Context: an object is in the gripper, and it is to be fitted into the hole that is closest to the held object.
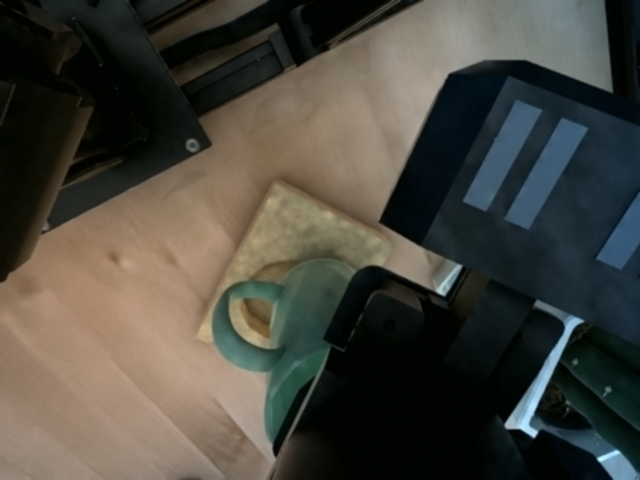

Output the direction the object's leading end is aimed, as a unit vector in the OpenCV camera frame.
[-0.16, -0.36, 0.92]
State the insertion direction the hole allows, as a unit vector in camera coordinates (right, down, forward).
[-0.15, -0.35, 0.92]
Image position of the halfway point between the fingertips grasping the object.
[386, 319]
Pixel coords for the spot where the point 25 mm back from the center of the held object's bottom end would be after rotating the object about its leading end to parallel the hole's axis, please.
[325, 318]
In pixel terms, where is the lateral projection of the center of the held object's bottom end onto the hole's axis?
[288, 309]
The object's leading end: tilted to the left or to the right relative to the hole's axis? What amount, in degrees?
0.9° left
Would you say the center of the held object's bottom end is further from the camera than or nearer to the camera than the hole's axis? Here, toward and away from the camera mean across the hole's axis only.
nearer
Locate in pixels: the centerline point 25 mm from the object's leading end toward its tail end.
[325, 318]
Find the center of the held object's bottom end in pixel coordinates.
[319, 299]
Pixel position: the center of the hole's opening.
[287, 302]
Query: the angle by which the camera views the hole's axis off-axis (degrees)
31.4
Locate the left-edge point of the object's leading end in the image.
[275, 309]
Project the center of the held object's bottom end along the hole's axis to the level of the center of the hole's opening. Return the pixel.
[317, 292]
